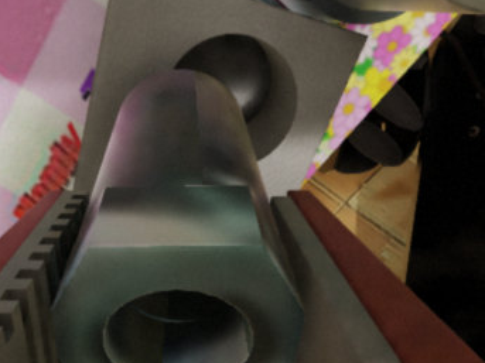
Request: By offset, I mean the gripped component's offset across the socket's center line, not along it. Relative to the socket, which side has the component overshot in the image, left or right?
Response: Left
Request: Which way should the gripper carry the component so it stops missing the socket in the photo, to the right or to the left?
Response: It should carry it to the right.
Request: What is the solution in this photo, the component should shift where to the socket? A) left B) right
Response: B
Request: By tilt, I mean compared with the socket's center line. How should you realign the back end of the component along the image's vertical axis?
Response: Tilt it up
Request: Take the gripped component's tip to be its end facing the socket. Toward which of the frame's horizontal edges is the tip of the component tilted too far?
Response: Toward the top edge
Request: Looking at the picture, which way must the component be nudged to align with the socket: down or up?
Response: Up
